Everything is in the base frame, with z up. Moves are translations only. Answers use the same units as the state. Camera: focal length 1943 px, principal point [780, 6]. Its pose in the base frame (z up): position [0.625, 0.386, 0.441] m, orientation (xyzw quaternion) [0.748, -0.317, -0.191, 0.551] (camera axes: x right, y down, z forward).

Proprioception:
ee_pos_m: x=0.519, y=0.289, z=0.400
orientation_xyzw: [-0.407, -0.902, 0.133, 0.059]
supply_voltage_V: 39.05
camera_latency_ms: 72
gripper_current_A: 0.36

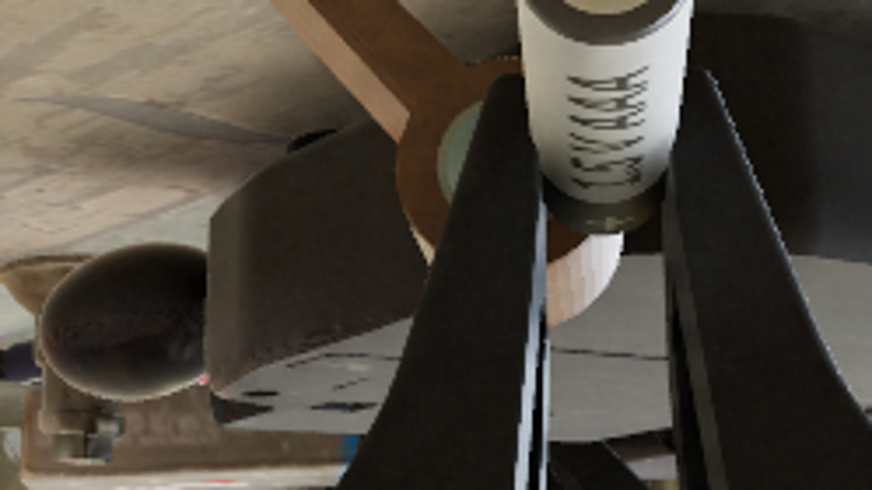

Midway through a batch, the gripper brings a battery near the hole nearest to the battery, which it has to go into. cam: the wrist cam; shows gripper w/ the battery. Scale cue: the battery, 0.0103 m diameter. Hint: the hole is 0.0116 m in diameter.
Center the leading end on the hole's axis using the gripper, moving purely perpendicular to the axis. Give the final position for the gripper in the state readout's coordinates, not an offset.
x=0.513, y=0.296, z=0.390
